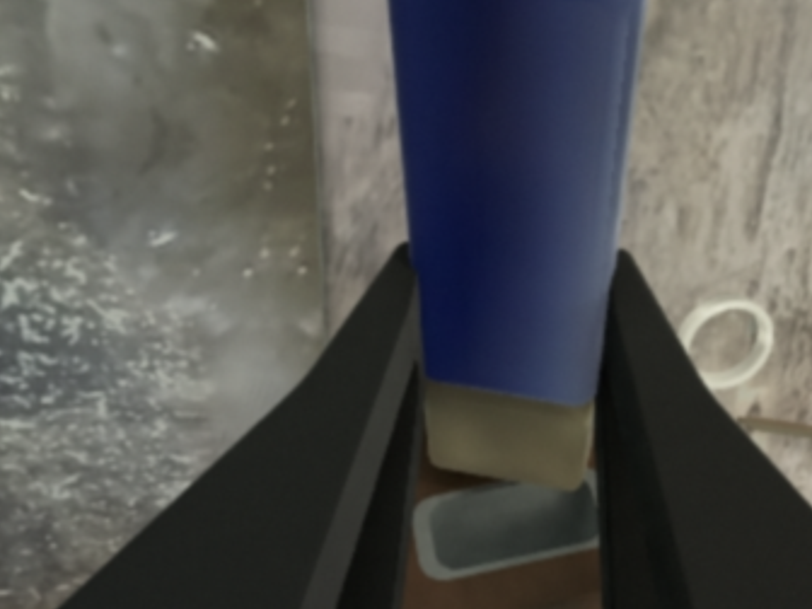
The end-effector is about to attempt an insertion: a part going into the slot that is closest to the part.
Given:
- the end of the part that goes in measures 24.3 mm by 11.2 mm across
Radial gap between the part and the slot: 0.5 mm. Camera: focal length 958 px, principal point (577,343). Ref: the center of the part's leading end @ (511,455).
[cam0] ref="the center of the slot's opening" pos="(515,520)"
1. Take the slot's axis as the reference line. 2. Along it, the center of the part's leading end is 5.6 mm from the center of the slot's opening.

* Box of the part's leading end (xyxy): [430, 421, 589, 494]
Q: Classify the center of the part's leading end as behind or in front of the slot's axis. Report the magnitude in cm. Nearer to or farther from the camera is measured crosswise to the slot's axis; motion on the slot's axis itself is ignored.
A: 0.8 cm behind
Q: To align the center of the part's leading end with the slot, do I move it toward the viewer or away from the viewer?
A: Toward
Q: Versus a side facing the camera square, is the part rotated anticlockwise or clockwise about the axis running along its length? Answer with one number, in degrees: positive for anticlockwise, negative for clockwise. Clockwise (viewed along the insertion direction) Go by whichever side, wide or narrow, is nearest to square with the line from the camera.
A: -10
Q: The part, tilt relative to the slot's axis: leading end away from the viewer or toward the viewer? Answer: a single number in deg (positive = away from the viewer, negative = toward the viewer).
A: -1
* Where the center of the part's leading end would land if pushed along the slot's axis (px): (510,476)
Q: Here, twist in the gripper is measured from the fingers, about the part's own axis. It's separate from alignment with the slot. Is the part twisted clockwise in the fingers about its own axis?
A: Yes
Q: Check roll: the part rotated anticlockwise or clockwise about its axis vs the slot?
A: Clockwise
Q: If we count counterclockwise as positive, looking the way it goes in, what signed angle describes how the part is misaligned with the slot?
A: -25°
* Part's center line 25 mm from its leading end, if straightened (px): (514,344)
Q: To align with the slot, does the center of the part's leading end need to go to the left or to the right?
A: Right
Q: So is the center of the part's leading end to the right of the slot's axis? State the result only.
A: No
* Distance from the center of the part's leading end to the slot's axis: 0.8 cm
